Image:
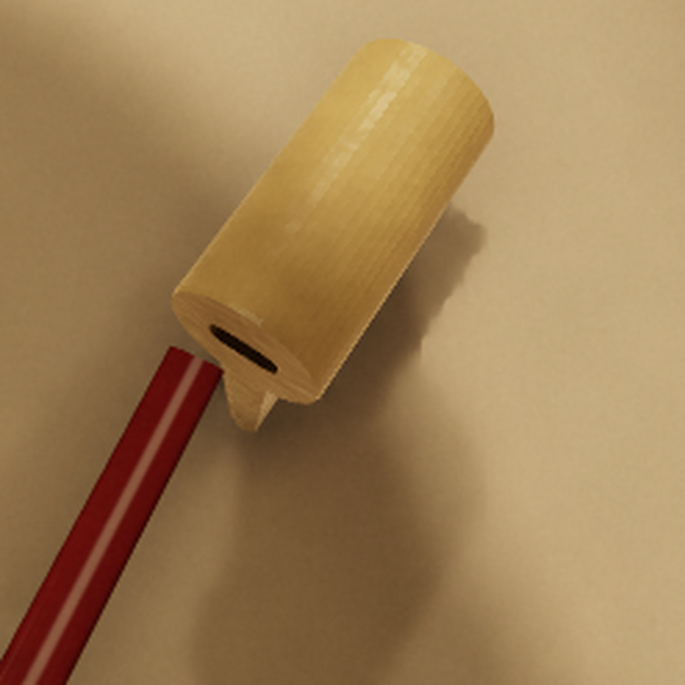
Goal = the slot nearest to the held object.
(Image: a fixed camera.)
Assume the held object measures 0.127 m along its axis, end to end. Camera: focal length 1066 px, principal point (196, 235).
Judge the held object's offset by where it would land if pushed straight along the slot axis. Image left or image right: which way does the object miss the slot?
Image left
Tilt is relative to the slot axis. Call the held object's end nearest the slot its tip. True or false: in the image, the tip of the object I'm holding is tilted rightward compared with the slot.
False
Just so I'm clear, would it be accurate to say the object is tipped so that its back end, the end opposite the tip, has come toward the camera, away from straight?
Yes
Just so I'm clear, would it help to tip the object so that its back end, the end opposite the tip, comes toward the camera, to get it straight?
No
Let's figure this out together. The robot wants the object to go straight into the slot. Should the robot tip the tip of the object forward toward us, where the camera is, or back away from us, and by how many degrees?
Forward toward us, 4 degrees.
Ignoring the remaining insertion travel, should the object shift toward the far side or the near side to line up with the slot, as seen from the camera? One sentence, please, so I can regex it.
It should shift toward the far side.
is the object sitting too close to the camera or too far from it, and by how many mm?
too close to the camera, 2 mm
